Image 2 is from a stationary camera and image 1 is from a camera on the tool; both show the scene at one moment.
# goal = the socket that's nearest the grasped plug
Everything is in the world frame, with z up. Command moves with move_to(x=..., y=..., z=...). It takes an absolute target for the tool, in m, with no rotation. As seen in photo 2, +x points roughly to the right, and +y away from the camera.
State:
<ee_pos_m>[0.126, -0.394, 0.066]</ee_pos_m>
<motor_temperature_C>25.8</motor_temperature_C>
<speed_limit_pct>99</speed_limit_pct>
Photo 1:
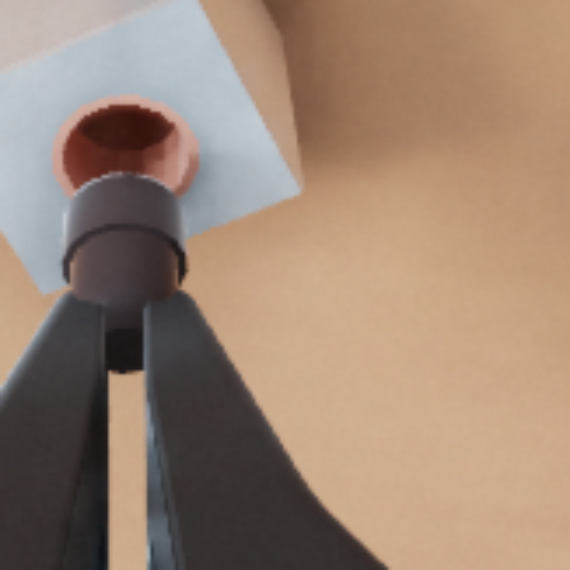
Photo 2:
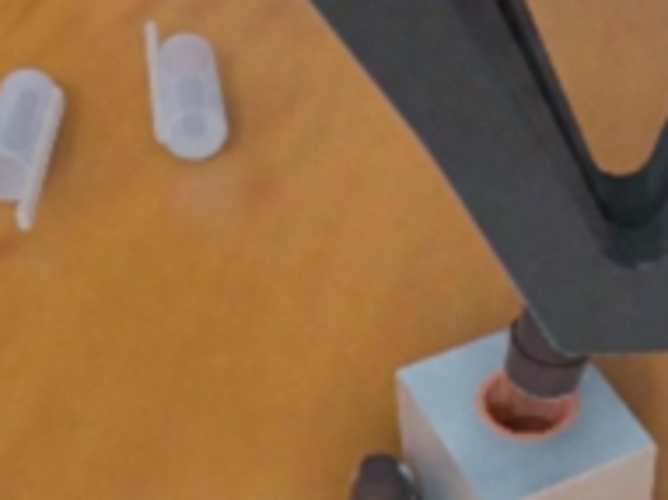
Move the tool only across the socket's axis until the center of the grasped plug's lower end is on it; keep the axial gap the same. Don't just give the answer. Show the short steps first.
Now at [0.126, -0.394, 0.066]
Move by [-0.002, 0.000, 0.000]
x: 0.126 - 0.002 = 0.124
y: -0.394 + 0.000 = -0.394
z: 0.066 + 0.000 = 0.066
Final answer: move_to(x=0.124, y=-0.394, z=0.066)
